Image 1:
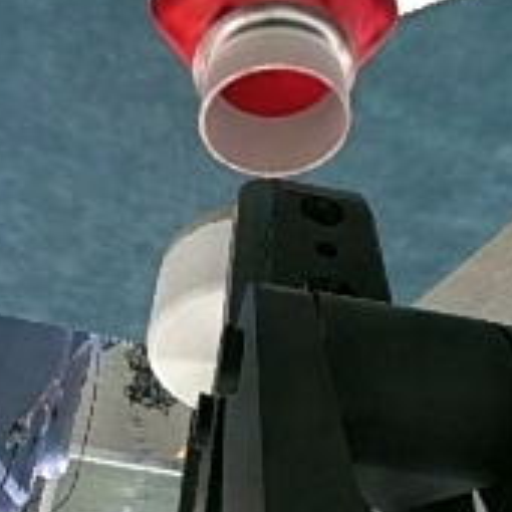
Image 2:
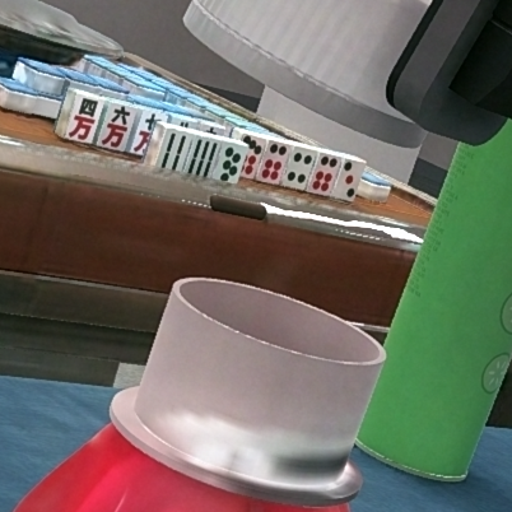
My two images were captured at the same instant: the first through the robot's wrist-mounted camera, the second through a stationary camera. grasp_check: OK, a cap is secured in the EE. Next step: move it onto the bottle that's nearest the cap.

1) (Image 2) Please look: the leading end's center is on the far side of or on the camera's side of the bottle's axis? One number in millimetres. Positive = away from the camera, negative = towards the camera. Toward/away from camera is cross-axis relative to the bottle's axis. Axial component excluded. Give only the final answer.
6.9
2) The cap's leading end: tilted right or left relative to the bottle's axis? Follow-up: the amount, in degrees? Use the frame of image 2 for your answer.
left, 10°
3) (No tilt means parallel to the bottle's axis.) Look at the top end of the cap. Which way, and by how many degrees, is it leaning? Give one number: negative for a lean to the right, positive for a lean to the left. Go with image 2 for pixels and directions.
-10°
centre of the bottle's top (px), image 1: (274, 126)
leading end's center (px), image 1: (264, 278)
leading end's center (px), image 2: (302, 81)
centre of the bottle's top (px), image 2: (280, 318)
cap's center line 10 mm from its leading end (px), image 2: (334, 22)
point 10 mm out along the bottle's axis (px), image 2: (301, 256)
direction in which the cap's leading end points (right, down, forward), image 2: [-0.46, 0.83, 0.31]
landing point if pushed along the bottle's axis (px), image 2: (231, 291)
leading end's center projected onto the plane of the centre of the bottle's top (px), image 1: (263, 158)
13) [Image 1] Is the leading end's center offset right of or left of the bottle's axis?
left
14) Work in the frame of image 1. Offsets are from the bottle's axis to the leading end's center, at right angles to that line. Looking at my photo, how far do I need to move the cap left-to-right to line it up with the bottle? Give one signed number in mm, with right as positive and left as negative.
+2.7 mm
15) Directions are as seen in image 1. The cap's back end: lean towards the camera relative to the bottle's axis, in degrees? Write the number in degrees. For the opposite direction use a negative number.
10
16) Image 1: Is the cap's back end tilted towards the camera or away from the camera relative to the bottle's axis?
towards
